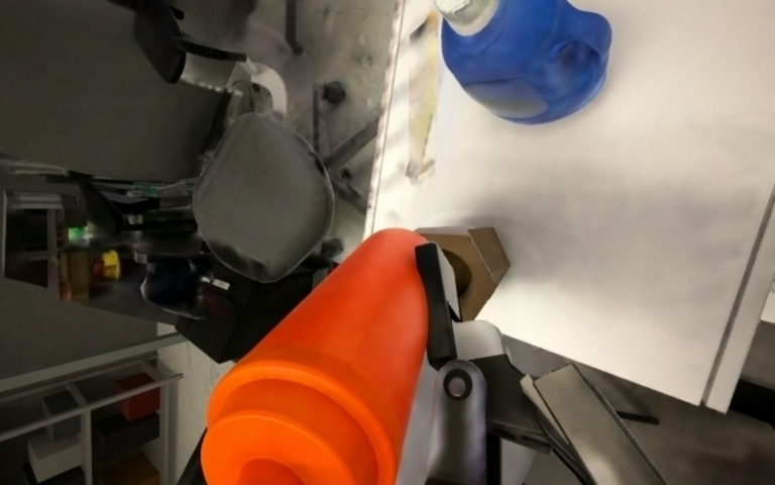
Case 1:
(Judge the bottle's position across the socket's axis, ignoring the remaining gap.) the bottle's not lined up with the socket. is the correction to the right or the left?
to the right

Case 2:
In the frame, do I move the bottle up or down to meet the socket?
down

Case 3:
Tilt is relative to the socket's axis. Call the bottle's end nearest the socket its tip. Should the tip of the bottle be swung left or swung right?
It should be swung left.

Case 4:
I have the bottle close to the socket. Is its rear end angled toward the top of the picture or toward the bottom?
Bottom

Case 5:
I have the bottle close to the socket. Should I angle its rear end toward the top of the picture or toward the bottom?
Top
